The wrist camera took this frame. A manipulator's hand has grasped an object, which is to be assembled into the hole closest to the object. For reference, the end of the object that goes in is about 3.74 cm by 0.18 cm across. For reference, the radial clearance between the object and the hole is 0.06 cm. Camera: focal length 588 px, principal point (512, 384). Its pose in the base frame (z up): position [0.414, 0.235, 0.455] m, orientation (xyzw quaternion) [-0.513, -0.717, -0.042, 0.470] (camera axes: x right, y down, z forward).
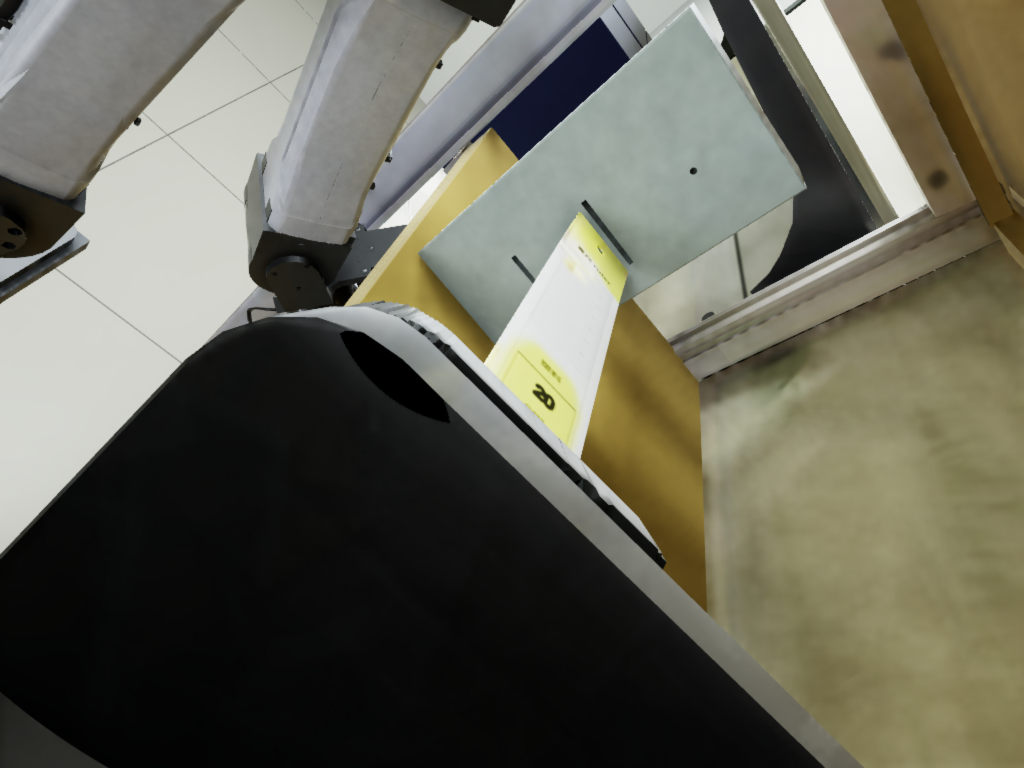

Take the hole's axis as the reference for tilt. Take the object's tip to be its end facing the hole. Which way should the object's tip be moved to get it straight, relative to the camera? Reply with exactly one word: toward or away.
toward
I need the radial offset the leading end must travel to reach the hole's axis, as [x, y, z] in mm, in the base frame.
[-0.6, -1.5, 2.4]
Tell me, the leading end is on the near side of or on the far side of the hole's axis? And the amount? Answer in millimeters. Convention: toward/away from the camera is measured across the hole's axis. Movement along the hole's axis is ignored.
Far side, 2.9 mm
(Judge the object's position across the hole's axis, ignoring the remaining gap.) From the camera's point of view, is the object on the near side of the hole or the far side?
The far side.
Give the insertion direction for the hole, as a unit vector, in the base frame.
[-0.93, 0.36, 0.00]
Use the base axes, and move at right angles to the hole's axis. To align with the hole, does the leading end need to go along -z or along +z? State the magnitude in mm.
+z, 2.4 mm
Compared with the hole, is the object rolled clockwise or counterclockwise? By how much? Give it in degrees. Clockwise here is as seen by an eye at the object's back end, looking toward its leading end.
Counterclockwise, 1°
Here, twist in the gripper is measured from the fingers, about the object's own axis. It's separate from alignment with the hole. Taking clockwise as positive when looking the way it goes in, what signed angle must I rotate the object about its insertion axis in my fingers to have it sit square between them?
-4°
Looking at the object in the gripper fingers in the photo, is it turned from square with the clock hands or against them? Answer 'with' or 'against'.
with
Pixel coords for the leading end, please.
(603, 243)
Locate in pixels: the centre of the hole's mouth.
(607, 233)
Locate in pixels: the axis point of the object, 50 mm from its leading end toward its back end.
(589, 279)
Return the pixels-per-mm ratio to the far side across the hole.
2.0
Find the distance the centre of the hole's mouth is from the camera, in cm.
29.7 cm
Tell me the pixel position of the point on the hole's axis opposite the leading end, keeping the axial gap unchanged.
(606, 237)
